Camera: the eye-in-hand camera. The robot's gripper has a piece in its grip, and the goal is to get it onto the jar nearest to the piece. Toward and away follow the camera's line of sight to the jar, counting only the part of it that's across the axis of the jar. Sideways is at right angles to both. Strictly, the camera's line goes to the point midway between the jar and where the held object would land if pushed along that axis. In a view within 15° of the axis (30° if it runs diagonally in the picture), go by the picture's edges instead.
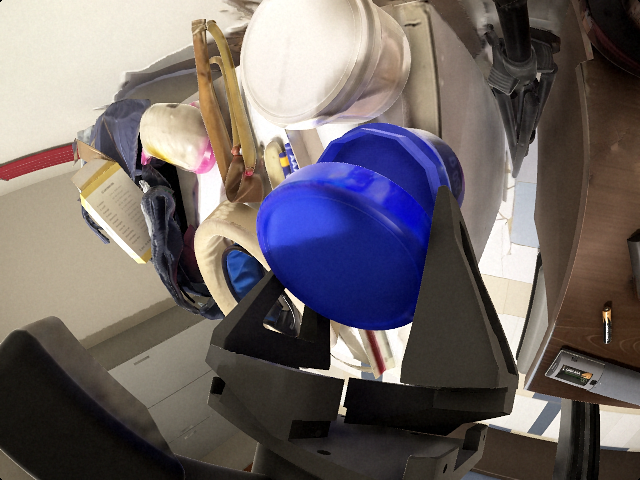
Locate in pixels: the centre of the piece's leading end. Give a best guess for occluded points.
(350, 247)
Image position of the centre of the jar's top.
(365, 203)
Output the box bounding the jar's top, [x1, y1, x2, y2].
[310, 129, 438, 271]
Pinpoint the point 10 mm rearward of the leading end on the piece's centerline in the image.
(339, 263)
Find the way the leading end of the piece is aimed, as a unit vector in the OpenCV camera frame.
[0.47, -0.61, 0.64]
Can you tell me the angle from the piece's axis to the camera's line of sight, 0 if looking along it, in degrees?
48°
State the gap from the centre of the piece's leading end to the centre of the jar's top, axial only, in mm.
21.6 mm
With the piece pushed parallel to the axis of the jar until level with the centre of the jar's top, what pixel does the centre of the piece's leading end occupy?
(374, 232)
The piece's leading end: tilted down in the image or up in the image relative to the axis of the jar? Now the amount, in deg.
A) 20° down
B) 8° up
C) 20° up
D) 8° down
C
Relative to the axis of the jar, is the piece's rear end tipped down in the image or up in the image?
down
